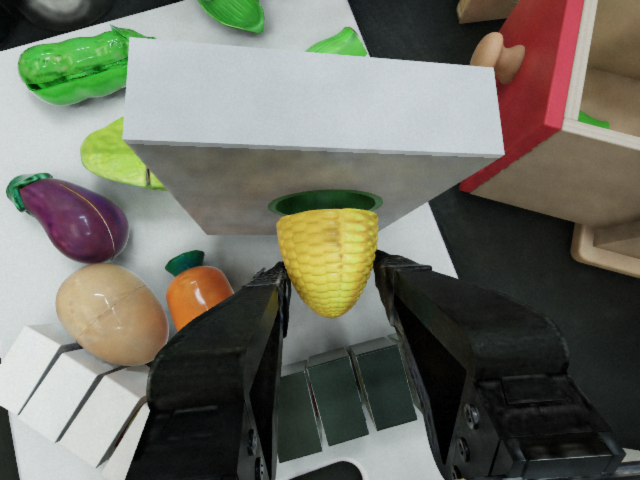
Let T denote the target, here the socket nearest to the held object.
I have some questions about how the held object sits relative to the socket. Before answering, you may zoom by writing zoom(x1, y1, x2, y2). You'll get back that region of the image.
zoom(200, 160, 400, 360)
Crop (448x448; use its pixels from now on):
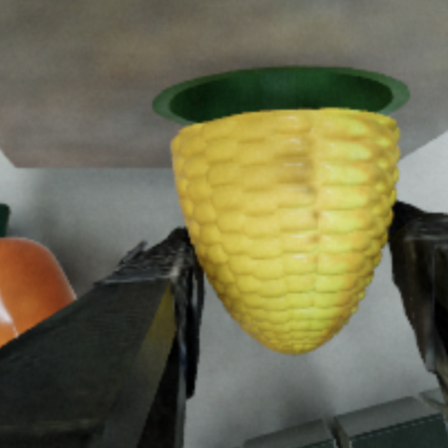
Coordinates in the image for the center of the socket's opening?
[281, 104]
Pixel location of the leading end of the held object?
[284, 136]
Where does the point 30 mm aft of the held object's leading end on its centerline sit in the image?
[293, 305]
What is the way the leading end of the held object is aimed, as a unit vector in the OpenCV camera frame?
[-0.05, -0.98, 0.17]
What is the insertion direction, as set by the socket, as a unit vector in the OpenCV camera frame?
[-0.03, -0.99, 0.17]
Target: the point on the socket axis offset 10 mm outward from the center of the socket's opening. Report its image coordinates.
[282, 156]
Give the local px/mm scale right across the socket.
5.3
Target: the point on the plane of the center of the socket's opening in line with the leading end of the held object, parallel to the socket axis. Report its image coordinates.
[283, 96]
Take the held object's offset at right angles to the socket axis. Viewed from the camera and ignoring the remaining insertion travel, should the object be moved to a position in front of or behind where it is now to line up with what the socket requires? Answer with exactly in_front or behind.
behind
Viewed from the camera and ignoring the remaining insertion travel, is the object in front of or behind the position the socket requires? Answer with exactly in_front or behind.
in_front
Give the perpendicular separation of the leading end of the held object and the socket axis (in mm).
5.4 mm
